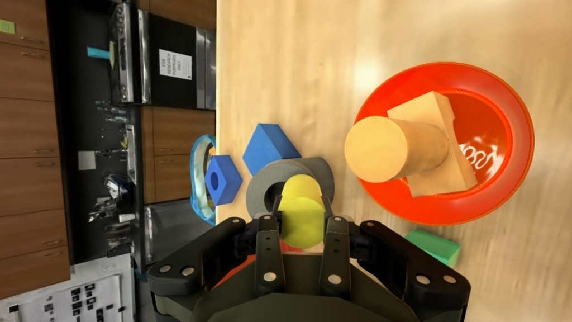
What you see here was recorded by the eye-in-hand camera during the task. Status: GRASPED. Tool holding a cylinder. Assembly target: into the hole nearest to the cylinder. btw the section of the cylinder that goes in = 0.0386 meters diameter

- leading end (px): (301, 192)
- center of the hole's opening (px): (282, 200)
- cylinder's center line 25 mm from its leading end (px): (301, 200)
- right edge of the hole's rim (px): (302, 200)
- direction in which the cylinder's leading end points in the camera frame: [0.07, -0.15, 0.99]
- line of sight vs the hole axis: 16 deg
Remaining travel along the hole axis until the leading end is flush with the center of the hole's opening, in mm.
Unclear from this far: about 0 to 14 mm. A closer look would settle it.
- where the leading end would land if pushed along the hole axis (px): (301, 191)
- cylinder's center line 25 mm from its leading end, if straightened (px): (301, 199)
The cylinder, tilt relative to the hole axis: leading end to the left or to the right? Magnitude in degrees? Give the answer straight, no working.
0 deg
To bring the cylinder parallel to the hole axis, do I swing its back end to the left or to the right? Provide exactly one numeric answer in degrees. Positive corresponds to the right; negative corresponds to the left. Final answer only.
0
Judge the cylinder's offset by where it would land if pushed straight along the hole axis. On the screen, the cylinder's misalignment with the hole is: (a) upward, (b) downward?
(a) upward
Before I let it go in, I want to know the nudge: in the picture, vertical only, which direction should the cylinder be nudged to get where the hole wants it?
Down
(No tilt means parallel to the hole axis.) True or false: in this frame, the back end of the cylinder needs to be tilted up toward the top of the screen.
True
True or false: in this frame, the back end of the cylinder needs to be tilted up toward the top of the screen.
True
